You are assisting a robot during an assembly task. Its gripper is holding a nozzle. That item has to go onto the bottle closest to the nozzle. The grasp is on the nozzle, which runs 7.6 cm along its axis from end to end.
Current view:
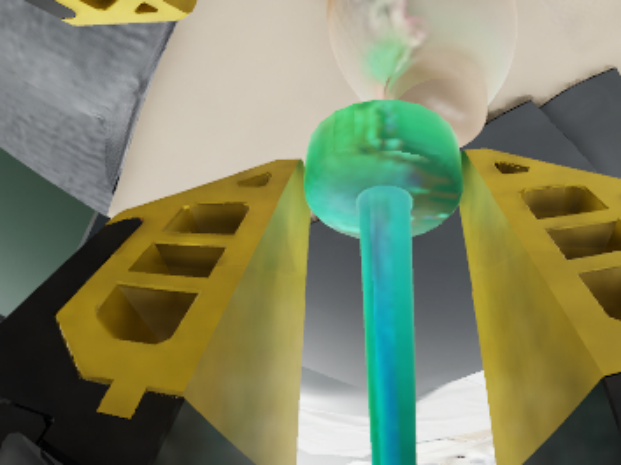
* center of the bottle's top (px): (439, 118)
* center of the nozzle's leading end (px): (383, 154)
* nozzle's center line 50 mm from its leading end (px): (387, 391)
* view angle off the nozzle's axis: 47°
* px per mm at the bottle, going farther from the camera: 3.1
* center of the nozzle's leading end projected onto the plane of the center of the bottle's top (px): (382, 98)
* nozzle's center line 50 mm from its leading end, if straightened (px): (386, 384)

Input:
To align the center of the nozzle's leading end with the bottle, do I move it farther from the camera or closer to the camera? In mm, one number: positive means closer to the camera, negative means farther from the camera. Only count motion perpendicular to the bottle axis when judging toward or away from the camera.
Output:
-8

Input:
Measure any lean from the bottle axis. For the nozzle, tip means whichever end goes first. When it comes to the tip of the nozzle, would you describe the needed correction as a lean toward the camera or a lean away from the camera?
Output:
Away

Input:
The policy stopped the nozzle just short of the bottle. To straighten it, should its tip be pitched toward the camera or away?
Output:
Its tip should be pitched away from the camera.
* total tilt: 4°
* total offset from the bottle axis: 16 mm
